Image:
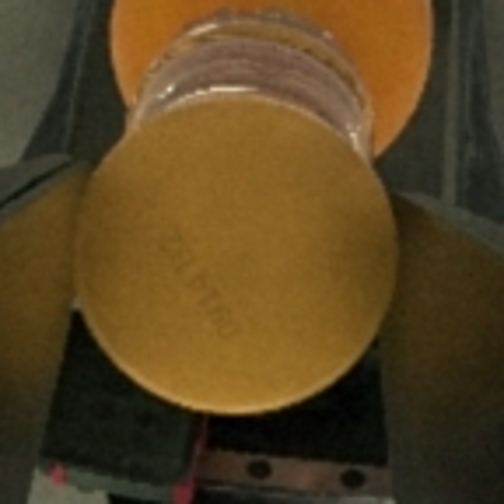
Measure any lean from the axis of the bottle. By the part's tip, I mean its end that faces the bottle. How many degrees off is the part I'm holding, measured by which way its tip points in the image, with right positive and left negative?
-4°
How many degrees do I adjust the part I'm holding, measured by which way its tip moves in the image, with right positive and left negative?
4°
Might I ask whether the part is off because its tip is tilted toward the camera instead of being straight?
No
